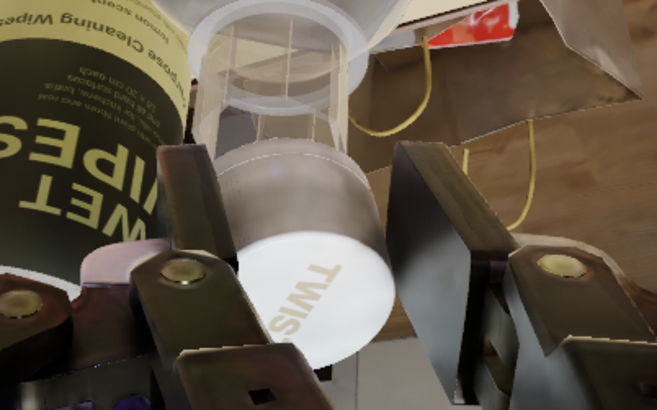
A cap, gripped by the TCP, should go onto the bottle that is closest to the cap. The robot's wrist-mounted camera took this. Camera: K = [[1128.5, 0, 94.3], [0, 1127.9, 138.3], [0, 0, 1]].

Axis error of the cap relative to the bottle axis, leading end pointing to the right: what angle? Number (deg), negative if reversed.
-12
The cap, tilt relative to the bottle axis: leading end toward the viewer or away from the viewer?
Away
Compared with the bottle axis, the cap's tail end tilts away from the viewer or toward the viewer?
Toward
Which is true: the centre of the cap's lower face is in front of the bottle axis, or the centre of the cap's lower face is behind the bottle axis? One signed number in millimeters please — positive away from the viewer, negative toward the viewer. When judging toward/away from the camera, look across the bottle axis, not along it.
+0.7
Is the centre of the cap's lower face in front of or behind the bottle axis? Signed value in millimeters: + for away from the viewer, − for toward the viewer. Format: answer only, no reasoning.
+0.7
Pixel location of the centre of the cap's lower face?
[274, 215]
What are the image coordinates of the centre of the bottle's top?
[269, 145]
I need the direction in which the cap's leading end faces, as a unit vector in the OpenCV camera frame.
[-0.04, -0.57, 0.82]
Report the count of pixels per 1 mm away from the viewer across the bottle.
3.6
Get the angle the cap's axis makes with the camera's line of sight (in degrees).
40°
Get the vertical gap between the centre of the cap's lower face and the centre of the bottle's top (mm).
14.3 mm
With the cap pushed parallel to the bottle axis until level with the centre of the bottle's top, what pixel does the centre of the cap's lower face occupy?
[279, 148]
